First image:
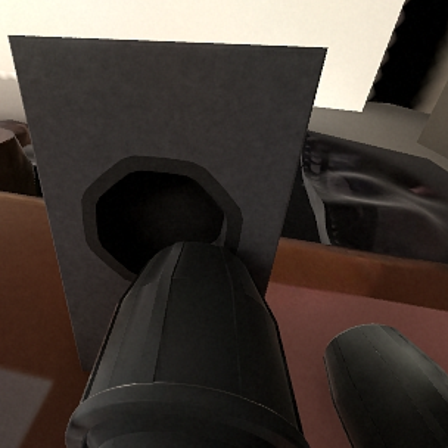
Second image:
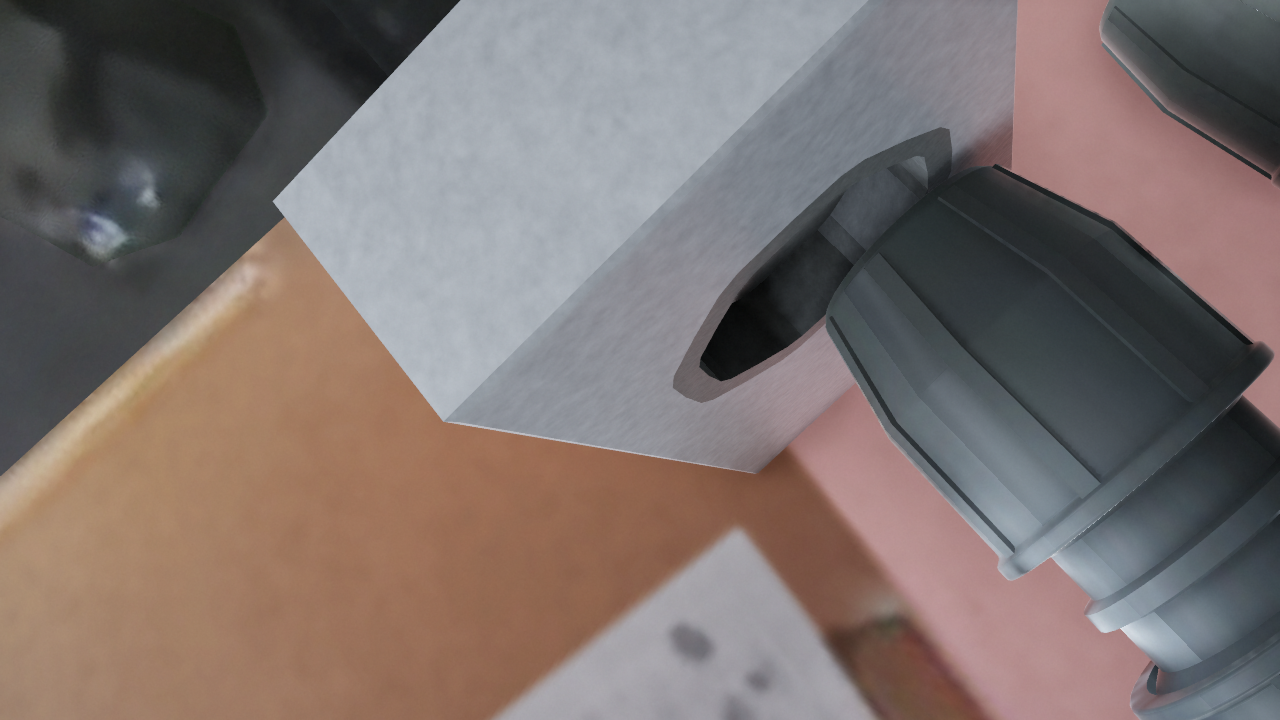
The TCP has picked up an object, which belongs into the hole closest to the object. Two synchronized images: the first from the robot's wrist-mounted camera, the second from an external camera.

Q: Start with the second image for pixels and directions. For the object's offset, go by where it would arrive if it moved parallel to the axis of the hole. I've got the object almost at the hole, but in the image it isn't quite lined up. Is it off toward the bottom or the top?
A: top
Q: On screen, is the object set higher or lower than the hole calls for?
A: higher
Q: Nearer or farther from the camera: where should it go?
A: nearer
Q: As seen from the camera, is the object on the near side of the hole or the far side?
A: far
